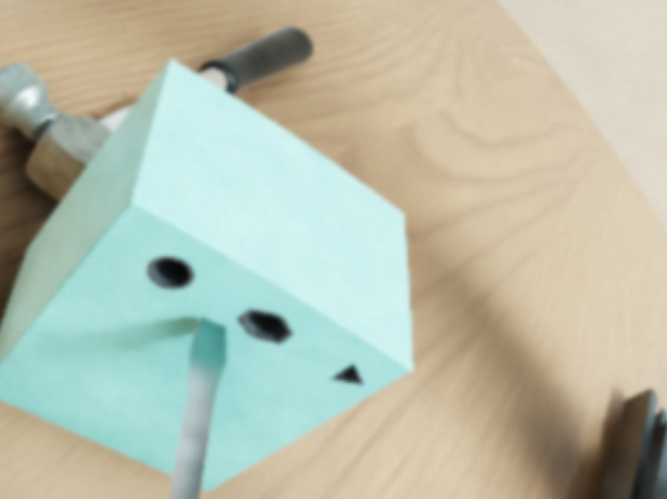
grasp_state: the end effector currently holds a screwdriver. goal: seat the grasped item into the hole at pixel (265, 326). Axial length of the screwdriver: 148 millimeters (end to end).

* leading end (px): [213, 323]
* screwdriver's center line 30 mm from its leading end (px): [189, 462]
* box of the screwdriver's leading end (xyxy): [199, 316, 227, 330]
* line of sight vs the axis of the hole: 49°
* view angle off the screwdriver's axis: 53°
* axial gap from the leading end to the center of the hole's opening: 1.2 mm
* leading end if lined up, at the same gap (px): [265, 331]
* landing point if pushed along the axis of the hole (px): [213, 318]
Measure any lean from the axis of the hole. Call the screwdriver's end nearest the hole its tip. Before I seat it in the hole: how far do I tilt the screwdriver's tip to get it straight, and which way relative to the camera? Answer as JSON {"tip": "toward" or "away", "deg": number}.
{"tip": "away", "deg": 4}
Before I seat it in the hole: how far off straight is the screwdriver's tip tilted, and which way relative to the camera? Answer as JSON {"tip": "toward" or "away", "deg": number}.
{"tip": "toward", "deg": 4}
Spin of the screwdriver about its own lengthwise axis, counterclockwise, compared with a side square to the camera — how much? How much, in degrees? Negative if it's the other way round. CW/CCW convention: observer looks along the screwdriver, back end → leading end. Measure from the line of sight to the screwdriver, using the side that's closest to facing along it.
-23
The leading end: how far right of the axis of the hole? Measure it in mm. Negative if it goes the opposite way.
-9.9
